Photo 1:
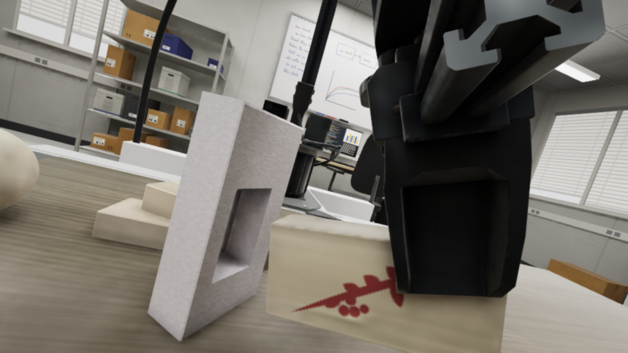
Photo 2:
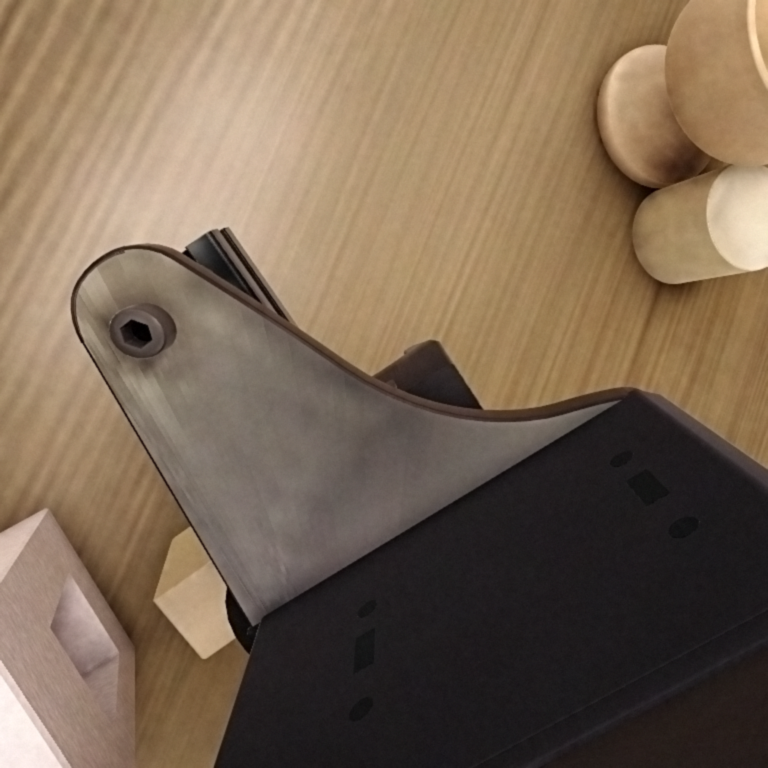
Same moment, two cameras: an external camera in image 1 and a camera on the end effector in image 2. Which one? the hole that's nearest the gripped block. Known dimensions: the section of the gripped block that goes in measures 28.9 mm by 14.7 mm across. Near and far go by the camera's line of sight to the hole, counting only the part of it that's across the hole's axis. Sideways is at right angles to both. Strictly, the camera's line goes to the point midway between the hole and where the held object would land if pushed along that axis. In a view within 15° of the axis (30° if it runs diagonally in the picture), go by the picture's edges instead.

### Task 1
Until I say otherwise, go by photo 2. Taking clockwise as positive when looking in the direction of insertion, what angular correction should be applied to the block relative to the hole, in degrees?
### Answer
3°
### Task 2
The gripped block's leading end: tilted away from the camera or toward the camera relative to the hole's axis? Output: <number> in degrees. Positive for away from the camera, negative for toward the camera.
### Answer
15
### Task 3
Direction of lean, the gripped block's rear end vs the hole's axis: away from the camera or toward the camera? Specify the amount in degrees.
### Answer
15° toward
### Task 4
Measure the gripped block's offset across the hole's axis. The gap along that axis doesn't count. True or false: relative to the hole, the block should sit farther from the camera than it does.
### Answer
False
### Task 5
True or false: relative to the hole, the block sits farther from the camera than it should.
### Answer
True
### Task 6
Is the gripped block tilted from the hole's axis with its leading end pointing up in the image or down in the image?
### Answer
Down
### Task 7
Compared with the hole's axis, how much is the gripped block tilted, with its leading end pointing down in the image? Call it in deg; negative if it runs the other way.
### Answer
3
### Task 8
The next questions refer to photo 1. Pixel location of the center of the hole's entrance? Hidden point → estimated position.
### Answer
x=244, y=232
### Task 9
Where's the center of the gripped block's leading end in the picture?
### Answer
x=278, y=260
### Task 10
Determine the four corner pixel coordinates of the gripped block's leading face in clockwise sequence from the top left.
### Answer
x=270, y=222, x=289, y=213, x=284, y=291, x=265, y=314
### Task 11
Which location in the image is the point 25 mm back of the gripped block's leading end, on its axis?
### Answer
x=353, y=275
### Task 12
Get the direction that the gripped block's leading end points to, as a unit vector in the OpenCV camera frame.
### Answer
[-0.95, -0.08, 0.30]
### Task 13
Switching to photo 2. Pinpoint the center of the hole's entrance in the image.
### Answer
x=89, y=641
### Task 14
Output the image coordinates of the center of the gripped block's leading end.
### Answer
x=185, y=595
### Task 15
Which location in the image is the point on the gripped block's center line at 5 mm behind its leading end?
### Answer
x=207, y=580
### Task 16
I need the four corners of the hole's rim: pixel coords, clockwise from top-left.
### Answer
x=68, y=571, x=119, y=652, x=114, y=729, x=49, y=627
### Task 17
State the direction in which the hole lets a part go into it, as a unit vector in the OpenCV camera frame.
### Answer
[-0.83, 0.48, -0.28]
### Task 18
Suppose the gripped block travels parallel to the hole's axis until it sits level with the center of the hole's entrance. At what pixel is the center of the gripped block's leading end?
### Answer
x=97, y=649
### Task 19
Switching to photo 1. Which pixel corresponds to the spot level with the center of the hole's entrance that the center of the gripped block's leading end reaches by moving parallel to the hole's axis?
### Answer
x=237, y=238
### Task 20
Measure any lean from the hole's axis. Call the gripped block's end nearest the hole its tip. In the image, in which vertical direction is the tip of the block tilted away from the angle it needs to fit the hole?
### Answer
Down
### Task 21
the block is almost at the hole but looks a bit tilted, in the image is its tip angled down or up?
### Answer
its tip is angled down.
